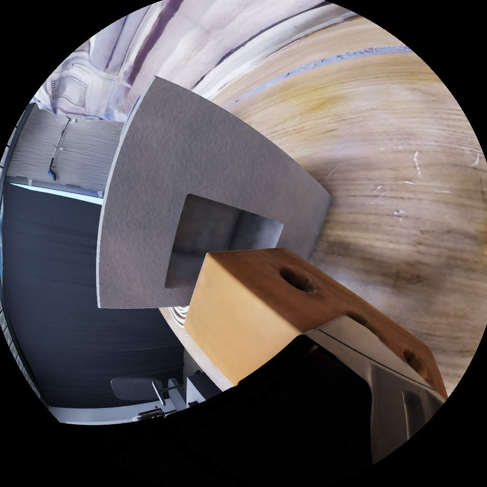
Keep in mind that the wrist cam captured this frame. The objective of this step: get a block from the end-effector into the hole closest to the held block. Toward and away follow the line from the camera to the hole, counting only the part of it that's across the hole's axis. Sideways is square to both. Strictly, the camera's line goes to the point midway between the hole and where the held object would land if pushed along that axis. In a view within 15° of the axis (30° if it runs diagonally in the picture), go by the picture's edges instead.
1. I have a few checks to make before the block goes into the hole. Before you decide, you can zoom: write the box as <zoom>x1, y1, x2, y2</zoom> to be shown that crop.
<zoom>90, 200, 300, 410</zoom>
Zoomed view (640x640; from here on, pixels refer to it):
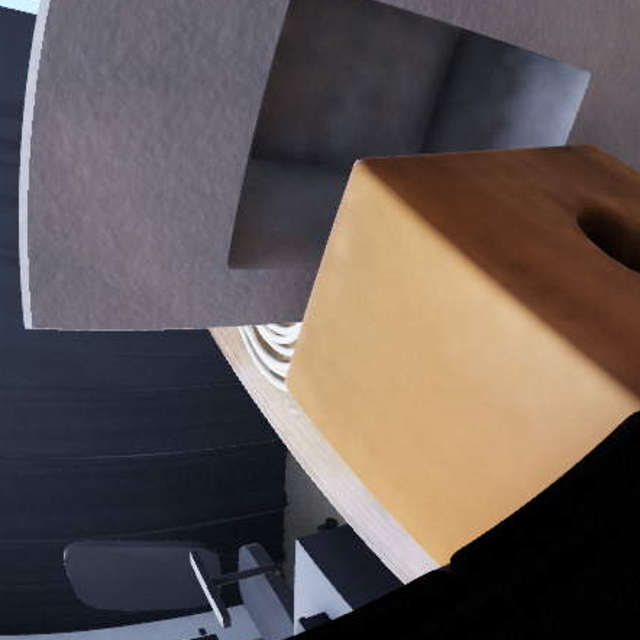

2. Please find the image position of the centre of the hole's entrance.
(438, 155)

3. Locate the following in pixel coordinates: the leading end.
(459, 247)

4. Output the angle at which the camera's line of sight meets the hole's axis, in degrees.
44°

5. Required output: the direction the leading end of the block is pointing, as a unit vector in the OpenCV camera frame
[-0.69, -0.49, 0.54]

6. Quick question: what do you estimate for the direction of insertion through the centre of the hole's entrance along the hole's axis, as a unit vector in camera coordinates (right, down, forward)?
[-0.61, -0.36, 0.70]

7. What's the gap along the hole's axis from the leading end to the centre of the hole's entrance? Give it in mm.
9 mm

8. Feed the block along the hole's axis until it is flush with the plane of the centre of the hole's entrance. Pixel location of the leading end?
(424, 217)

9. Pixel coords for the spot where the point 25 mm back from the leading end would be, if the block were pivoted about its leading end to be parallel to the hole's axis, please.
(587, 350)

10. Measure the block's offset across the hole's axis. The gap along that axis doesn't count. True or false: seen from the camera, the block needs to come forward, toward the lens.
True

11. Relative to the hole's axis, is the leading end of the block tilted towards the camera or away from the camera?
towards

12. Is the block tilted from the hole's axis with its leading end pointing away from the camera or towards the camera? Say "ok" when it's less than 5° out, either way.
towards

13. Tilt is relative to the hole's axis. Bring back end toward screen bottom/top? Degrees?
Toward screen top, 2°

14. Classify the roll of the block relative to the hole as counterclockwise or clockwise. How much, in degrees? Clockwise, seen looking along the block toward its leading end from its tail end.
counterclockwise, 3°

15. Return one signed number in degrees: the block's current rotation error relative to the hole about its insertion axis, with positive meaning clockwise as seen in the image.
-3

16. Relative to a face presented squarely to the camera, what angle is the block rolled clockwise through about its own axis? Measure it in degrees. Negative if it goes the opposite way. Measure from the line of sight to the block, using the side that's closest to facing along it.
-33

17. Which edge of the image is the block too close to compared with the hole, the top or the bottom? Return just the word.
bottom

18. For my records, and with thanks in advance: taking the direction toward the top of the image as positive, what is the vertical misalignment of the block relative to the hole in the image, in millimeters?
-9 mm

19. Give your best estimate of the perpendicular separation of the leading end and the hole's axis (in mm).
10 mm
